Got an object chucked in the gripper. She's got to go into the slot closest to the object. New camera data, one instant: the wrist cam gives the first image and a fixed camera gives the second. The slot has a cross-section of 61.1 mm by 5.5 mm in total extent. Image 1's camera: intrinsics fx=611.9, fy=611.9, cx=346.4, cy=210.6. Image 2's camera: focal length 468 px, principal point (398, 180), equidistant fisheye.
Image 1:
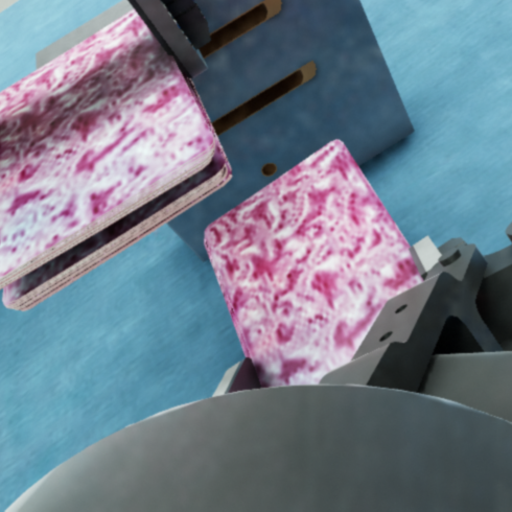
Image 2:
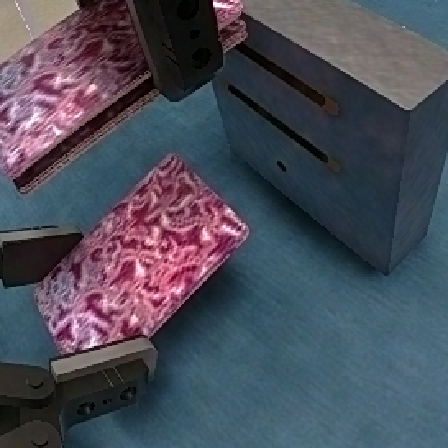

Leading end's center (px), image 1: (269, 186)
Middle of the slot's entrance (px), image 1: (233, 117)
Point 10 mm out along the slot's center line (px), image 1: (240, 131)
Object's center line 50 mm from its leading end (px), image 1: (325, 300)
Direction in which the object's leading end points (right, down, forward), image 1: [-0.40, -0.69, 0.60]
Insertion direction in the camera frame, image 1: [-0.37, -0.58, 0.72]
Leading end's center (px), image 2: (208, 186)
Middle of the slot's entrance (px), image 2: (273, 120)
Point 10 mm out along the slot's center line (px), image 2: (253, 134)
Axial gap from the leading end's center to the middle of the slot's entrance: 34.2 mm
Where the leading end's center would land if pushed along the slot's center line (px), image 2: (274, 135)
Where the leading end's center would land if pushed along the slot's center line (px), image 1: (244, 137)

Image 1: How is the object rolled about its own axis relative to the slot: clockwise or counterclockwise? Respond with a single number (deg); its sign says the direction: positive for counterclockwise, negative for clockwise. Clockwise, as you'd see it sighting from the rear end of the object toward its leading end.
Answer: 5

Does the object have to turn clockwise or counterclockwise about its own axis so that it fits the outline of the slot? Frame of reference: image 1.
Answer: Clockwise

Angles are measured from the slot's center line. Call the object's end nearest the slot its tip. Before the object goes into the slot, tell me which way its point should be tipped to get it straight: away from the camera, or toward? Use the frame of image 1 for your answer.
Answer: Away

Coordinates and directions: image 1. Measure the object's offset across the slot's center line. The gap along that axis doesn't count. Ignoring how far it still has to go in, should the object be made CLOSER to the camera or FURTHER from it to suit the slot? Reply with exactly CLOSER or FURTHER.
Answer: CLOSER

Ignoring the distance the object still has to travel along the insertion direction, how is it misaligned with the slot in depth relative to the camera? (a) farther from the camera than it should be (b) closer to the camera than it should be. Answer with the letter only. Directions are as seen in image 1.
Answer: a

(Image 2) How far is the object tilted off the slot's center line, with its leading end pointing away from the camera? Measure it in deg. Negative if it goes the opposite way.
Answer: -9
